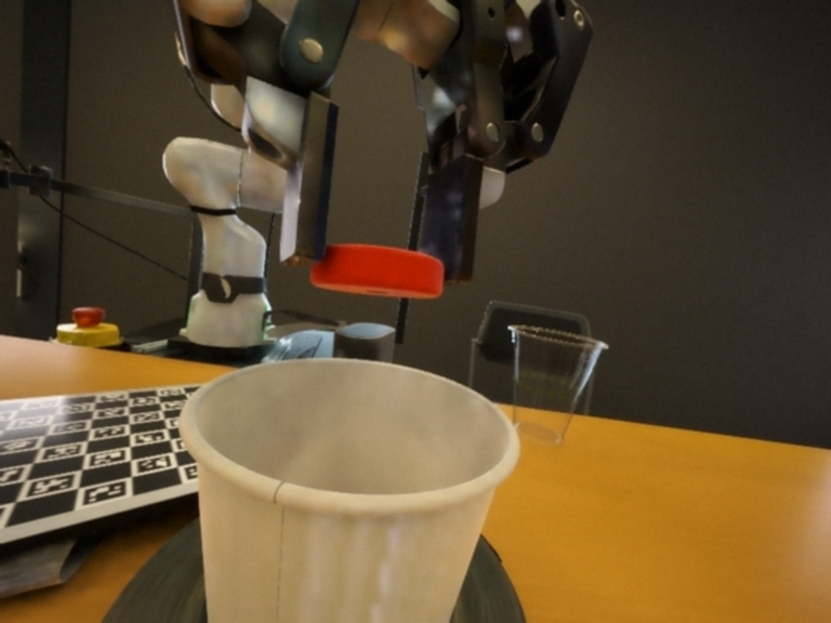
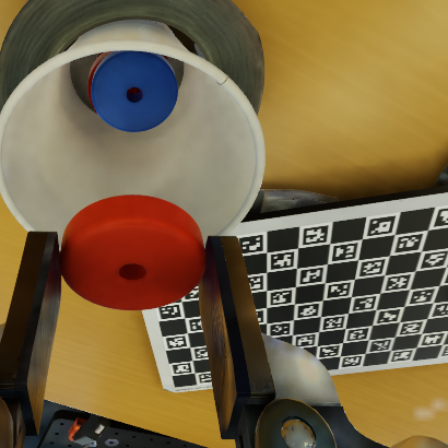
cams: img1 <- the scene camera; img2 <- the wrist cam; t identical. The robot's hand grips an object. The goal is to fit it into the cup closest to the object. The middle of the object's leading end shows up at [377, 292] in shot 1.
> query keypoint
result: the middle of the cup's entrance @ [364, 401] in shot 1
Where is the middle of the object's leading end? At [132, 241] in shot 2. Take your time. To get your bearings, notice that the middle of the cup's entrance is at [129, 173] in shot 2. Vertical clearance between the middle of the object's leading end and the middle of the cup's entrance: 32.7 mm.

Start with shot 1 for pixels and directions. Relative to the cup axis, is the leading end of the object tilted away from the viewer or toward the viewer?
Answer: toward

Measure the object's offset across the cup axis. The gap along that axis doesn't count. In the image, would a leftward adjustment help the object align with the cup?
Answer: No

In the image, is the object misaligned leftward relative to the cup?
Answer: Yes

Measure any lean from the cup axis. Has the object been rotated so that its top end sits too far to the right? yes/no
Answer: no

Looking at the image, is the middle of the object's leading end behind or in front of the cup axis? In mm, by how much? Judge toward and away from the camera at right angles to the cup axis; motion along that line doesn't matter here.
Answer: 0 mm

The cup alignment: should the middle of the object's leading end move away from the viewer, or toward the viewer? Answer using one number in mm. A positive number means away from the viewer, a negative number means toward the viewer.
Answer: 0
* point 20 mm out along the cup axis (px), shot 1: [373, 335]
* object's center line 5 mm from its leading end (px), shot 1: [378, 274]
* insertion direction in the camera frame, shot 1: [-0.15, 0.98, 0.11]
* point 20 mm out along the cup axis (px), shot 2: [130, 210]
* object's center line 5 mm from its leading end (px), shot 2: [132, 256]
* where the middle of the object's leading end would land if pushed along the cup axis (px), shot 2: [130, 174]
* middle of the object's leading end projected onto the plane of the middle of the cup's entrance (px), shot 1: [361, 400]

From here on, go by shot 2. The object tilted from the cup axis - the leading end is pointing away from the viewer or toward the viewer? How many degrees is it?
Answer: toward, 8 degrees

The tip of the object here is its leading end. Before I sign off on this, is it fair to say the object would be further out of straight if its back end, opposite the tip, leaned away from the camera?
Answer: Yes
